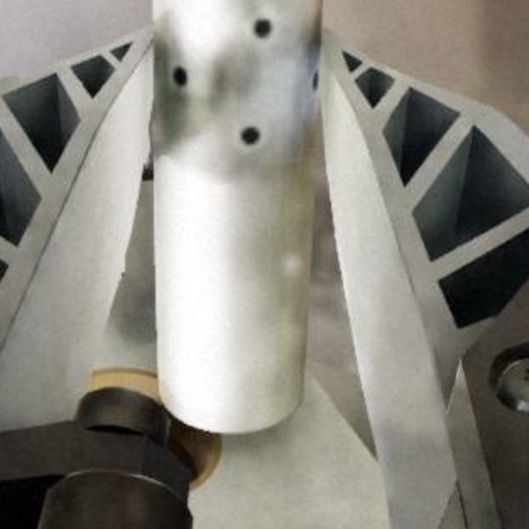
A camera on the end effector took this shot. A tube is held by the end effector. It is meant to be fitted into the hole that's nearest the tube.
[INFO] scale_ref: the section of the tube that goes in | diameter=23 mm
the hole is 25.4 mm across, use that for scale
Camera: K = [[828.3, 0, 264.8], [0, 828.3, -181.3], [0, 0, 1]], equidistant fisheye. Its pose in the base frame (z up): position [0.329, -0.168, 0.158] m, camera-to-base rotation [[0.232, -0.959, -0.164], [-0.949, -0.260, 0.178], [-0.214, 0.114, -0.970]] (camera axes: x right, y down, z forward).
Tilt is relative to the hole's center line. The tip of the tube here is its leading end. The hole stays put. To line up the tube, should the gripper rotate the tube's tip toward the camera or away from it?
Rotate the tip 9° away from the camera.
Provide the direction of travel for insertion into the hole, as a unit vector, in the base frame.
[-1.00, 0.00, 0.00]
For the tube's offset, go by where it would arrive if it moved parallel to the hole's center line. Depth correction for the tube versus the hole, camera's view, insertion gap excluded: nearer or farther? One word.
nearer
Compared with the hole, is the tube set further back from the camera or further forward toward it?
Further back
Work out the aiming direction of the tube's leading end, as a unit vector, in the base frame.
[-0.96, -0.24, 0.13]
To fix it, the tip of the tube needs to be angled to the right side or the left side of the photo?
It needs to be angled to the left side.
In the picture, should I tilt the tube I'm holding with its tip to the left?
Yes
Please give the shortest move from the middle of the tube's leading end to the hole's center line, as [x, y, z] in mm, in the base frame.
[0.0, 11.8, 11.4]
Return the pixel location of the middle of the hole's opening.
(133, 431)
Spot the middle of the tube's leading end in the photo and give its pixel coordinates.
(231, 390)
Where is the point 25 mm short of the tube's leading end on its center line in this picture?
(233, 264)
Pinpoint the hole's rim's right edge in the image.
(212, 454)
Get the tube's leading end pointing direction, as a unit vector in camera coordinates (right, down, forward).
[-0.03, 1.00, -0.01]
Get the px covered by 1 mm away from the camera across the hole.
4.7
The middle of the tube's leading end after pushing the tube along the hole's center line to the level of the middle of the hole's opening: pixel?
(224, 408)
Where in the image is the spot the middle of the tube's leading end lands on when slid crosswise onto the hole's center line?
(138, 412)
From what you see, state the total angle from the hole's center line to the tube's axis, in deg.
16
